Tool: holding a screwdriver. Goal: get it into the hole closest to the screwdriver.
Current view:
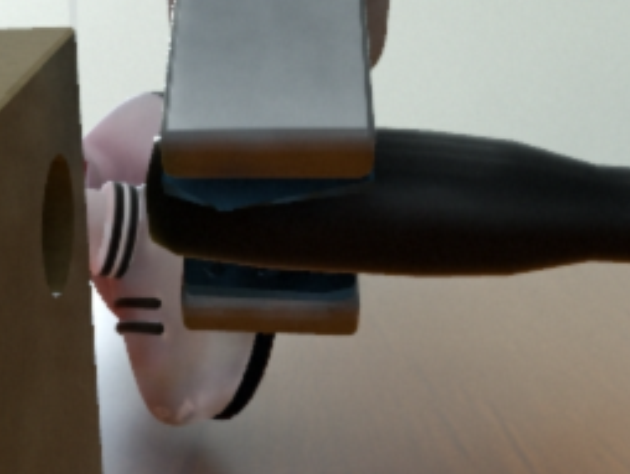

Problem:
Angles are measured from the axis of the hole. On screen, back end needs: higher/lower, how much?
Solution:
Higher, 2°
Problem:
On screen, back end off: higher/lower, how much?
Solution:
Lower, 2°
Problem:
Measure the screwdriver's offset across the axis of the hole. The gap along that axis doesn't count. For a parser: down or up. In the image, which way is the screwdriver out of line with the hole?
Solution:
up
